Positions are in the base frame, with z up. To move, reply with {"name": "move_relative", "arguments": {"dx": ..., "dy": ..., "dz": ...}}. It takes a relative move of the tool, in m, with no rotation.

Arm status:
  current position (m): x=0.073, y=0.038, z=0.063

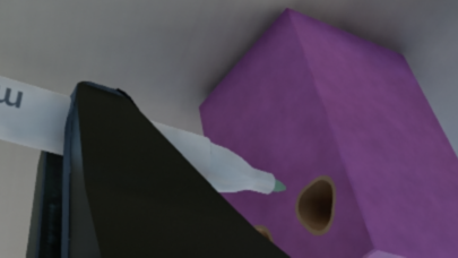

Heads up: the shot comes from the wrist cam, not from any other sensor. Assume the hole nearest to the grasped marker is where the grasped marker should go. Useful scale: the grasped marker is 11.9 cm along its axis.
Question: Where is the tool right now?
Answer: x=0.073, y=0.038, z=0.063

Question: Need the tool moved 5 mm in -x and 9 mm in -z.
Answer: {"name": "move_relative", "arguments": {"dx": -0.005, "dy": 0.000, "dz": -0.009}}
